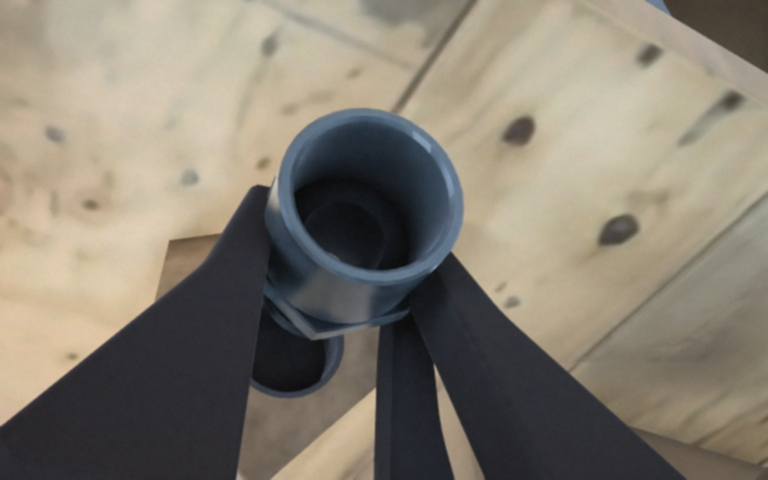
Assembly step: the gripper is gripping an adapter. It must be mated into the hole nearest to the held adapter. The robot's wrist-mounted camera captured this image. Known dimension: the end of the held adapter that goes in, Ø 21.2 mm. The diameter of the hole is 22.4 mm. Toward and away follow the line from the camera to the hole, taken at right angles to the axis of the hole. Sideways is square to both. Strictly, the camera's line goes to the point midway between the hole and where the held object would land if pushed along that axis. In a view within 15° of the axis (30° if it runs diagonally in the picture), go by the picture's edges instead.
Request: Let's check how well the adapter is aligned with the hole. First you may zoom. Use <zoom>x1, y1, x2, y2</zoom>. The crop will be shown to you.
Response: <zoom>40, 110, 410, 480</zoom>
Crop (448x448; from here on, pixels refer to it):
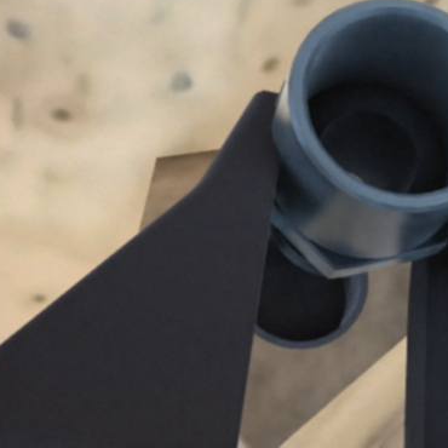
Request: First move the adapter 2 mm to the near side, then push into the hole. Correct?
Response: Yes. It's already straight, so go ahead.
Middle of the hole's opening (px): (299, 278)
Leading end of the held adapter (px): (333, 210)
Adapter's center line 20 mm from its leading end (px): (362, 166)
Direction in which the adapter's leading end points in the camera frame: [-0.26, 0.34, 0.90]
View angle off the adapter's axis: 20°
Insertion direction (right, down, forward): [-0.25, 0.36, 0.90]
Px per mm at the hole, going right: 5.6
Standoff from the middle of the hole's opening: 33 mm
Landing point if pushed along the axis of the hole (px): (302, 268)
